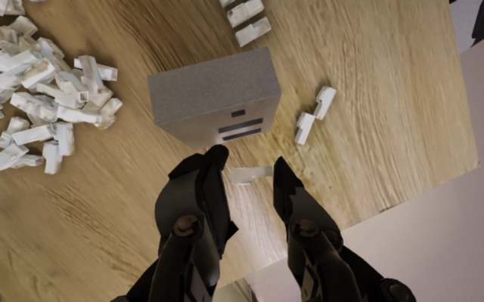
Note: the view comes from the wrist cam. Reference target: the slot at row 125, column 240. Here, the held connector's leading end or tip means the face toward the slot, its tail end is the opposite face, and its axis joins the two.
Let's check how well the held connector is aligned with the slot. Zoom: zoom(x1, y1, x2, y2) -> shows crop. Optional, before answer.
zoom(180, 90, 280, 190)
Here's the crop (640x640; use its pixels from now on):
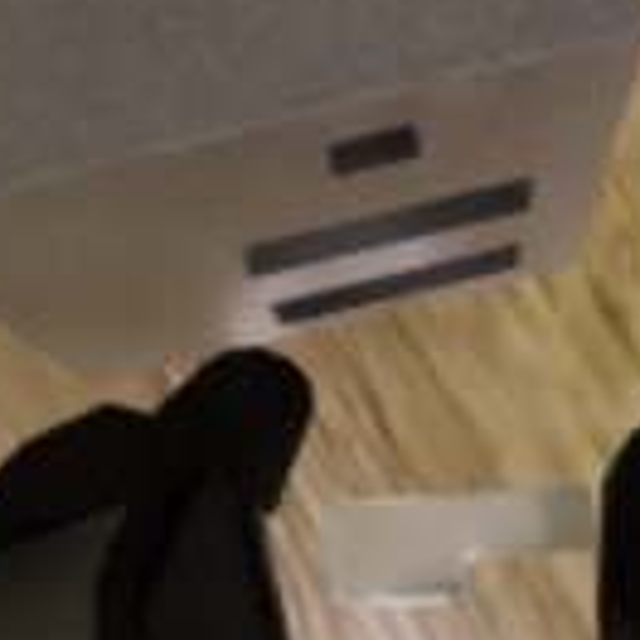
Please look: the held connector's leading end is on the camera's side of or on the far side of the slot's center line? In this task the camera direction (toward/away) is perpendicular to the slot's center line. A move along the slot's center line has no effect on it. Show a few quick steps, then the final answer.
Leading end at [454, 494], slot at [387, 229]
Gap along the axis ≈ 23.3 mm
Pushed straight in, it lands at [397, 273]
Its miss has a component of 45.0 px away from the camera
Scale that way ≈ 2.94 px/mm
Offset = 45.0 / 2.94 = 15.3 mm
Answer: far side
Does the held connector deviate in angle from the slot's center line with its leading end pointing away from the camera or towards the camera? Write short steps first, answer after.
If it were straight, the held connector would be seen about 84° from end-on
It's seen about 94° from end-on
Its tail end leans 94 - 84 = 10° away from the camera, so its leading end points towards the camera
Answer: towards
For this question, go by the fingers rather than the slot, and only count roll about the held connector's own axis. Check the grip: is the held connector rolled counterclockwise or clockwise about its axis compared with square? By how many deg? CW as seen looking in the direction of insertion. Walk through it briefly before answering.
Across its leading end, its midline runs from [323, 505] to [585, 482]
Square in the fingers, that would run from [324, 505] to [585, 482]
So it's rolled about 1° clockwise
Answer: 1° clockwise
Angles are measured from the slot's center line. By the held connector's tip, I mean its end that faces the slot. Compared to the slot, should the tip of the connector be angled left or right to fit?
Left.
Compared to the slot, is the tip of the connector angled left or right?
Right.
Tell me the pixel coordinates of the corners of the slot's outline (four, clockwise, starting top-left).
[235, 249], [535, 175], [528, 210], [252, 279]
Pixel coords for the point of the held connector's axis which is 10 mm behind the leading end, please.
[463, 595]
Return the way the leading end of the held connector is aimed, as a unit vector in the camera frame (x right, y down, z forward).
[-0.09, -1.00, 0.02]
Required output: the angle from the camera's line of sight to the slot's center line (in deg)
73
